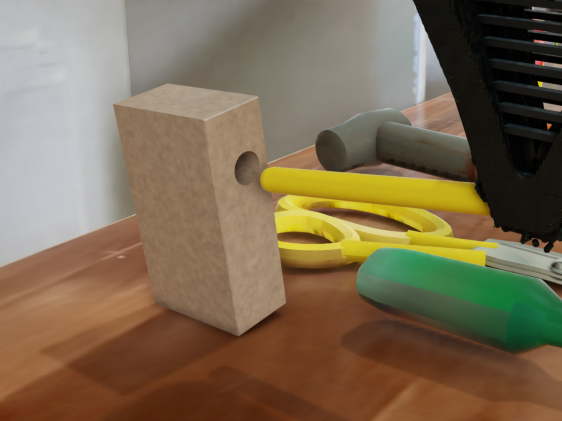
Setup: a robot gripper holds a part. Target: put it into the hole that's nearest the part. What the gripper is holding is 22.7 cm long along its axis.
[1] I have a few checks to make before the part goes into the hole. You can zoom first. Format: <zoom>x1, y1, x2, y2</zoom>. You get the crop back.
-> <zoom>210, 130, 340, 260</zoom>
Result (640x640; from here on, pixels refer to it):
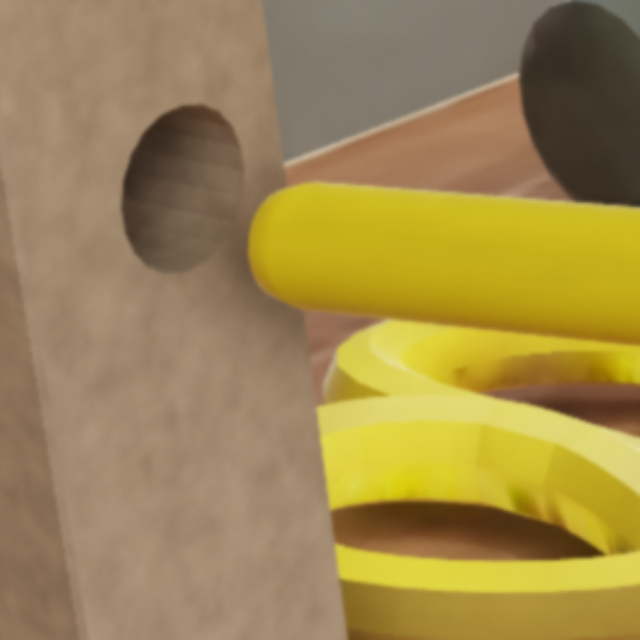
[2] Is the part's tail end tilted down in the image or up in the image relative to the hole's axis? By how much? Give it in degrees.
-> 5° up
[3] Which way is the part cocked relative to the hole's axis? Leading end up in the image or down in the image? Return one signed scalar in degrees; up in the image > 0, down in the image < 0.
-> -5
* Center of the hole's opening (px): [183, 189]
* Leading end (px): [274, 242]
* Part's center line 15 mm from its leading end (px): [461, 261]
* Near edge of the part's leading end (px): [236, 234]
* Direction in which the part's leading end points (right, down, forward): [-0.76, -0.10, 0.65]
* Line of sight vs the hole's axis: 48°
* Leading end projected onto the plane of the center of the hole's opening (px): [181, 221]
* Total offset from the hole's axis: 2.1 mm
